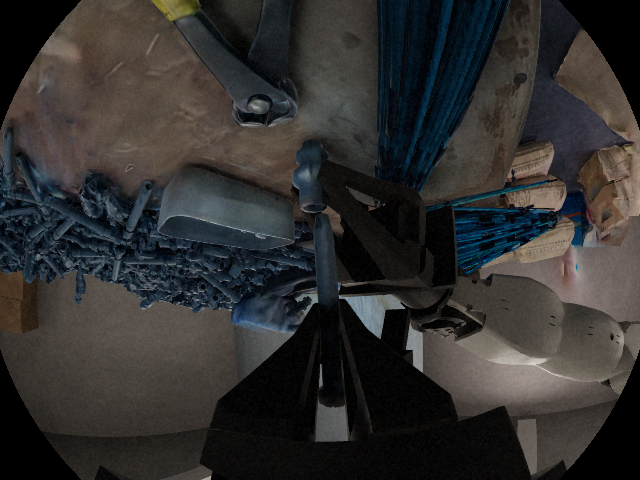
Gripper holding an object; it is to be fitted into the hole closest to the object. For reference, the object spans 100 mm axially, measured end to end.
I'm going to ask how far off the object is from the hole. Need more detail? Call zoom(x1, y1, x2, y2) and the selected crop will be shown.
zoom(270, 180, 380, 290)
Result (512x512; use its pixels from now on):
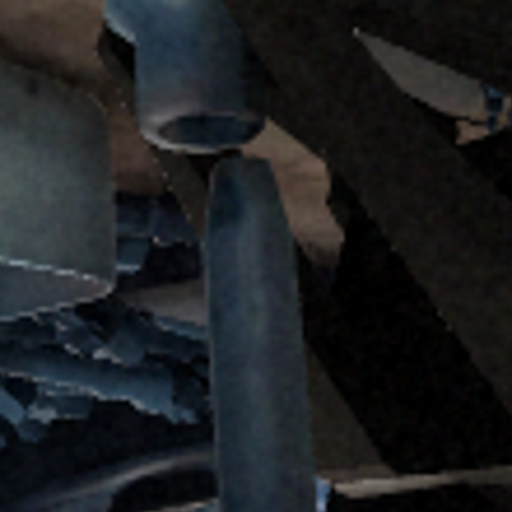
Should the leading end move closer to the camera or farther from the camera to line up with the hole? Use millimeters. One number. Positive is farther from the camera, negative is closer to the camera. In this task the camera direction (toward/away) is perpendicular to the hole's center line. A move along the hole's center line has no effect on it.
0.9
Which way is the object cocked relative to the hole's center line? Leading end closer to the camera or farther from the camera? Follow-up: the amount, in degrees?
Farther, 1°
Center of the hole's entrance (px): [202, 130]
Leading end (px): [241, 166]
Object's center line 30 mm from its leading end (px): [262, 425]
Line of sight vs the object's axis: 70°
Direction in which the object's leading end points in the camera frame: [-0.07, -0.97, 0.25]
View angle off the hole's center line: 69°
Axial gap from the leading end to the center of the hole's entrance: 5.0 mm
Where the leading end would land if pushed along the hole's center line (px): [239, 126]
